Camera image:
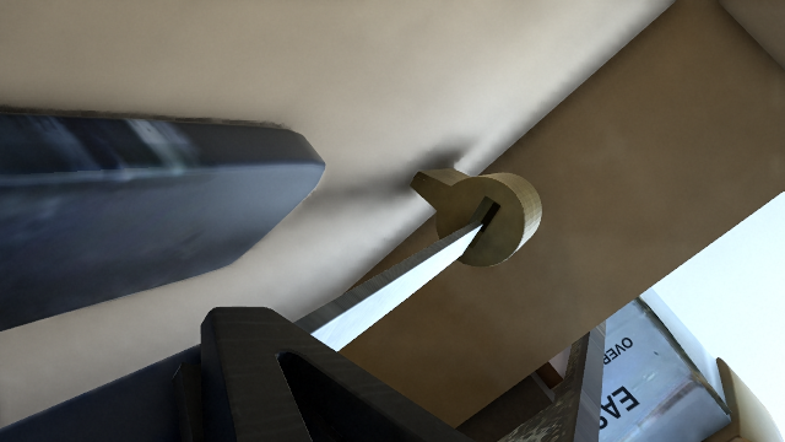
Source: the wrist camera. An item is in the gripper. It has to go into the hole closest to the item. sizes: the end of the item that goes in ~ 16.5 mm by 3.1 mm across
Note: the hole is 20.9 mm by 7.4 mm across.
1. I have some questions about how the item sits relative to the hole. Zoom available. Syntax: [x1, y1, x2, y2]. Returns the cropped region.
[410, 150, 560, 300]
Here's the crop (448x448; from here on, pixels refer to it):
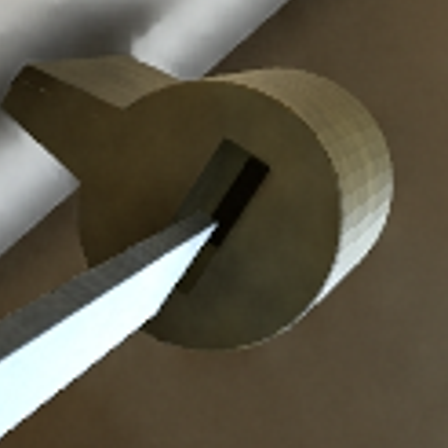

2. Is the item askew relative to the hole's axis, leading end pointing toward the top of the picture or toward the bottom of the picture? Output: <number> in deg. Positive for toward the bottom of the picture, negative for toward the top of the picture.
-1

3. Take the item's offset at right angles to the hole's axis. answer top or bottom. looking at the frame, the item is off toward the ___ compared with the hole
bottom

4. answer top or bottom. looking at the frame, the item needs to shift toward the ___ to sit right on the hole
top

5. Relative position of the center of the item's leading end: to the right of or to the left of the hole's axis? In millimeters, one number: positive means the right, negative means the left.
-3.1

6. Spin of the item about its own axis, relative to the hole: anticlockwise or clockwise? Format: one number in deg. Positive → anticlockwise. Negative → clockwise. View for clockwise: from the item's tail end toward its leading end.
-2
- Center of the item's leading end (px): (177, 262)
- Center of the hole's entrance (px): (205, 217)
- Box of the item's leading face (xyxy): [136, 209, 218, 315]
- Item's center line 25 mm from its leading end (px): (133, 292)
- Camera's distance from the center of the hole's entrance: 25.0 cm
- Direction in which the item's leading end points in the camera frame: [0.33, -0.12, 0.94]
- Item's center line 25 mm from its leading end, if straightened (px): (131, 288)
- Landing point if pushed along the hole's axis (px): (182, 260)
